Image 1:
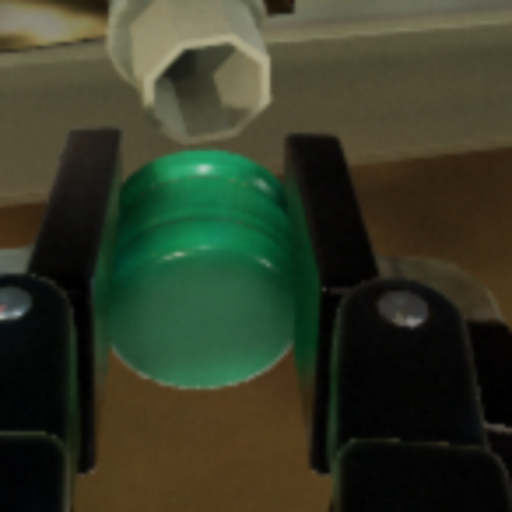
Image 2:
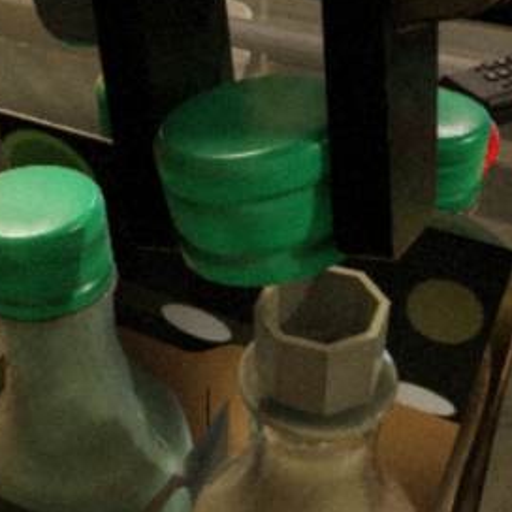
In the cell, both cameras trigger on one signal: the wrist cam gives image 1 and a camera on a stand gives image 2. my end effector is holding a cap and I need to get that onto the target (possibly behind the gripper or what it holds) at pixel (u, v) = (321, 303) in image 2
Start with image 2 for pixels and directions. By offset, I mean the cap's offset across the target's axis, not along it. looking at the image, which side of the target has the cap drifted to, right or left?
left
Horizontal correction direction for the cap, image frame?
right
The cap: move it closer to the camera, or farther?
Farther
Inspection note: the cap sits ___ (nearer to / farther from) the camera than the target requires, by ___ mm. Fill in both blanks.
Nearer to, 5.6 mm
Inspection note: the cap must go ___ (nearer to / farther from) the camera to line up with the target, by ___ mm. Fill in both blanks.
Farther from, 5.6 mm
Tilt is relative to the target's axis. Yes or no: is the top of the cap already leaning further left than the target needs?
yes
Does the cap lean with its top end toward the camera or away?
away
